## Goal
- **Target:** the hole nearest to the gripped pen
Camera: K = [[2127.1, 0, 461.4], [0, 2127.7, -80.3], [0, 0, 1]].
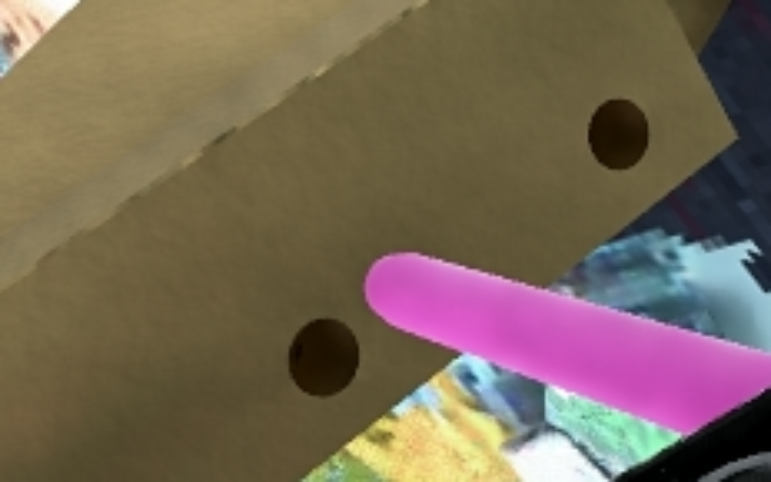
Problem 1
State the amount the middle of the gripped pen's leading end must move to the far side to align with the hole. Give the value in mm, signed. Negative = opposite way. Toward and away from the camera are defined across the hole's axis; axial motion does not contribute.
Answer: +8.9
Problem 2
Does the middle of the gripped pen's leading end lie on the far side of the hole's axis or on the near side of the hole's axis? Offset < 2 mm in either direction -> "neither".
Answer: near side
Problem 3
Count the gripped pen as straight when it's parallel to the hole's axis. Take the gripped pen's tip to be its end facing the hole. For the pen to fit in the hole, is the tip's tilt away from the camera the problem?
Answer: Yes
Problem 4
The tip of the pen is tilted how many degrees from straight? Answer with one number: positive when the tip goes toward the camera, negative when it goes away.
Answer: -4°
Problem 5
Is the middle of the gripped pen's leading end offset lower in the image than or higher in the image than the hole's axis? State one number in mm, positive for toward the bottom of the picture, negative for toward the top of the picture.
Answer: -8.6
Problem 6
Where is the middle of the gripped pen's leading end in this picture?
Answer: [393, 285]
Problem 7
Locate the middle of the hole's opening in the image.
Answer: [324, 357]
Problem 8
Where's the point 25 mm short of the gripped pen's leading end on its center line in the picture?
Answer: [497, 319]
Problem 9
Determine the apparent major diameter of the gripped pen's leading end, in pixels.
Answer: 67
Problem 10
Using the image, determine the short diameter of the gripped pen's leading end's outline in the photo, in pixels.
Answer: 61
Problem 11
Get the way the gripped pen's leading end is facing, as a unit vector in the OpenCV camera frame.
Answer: [-0.39, 0.04, 0.92]
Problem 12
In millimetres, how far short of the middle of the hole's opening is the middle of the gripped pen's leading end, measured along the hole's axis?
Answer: 31.1 mm
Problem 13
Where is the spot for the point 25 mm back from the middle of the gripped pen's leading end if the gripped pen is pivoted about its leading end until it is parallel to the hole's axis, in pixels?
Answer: [519, 307]
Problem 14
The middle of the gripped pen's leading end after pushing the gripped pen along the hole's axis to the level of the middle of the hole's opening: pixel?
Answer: [269, 264]
